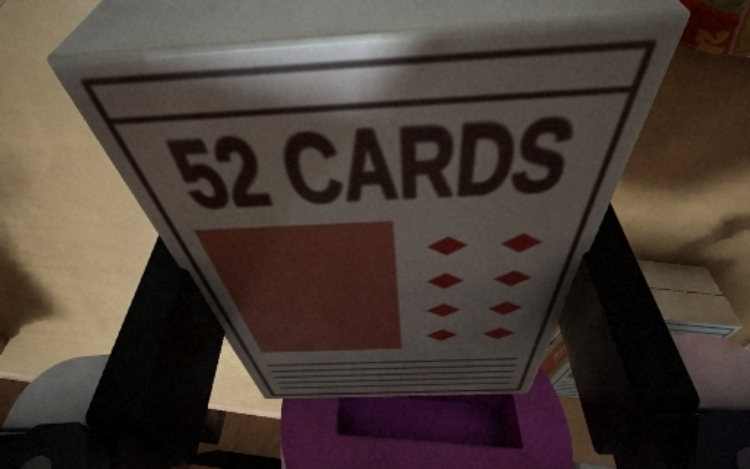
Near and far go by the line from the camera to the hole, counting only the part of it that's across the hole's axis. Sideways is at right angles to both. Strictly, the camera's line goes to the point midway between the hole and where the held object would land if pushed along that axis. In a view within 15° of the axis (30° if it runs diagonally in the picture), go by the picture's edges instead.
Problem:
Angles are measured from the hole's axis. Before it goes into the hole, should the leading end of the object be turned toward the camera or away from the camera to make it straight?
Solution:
toward
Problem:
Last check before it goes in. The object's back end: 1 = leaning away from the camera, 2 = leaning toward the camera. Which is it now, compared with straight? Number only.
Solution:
2
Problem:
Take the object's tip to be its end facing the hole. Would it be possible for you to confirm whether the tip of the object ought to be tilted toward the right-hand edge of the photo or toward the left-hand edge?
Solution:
It ought to be tilted toward the left-hand edge.
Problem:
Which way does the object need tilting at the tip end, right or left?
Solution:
Left
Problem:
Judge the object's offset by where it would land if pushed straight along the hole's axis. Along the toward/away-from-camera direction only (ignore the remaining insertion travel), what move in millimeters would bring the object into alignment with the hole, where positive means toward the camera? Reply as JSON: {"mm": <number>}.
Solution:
{"mm": -20.9}
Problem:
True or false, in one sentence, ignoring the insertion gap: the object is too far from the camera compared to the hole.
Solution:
False, it is not too far from the camera.
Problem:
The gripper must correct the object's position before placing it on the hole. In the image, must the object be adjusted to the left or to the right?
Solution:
To the right
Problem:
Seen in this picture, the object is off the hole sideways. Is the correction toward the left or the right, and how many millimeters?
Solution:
Toward the right, 16.2 mm
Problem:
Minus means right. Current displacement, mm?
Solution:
16.2 mm
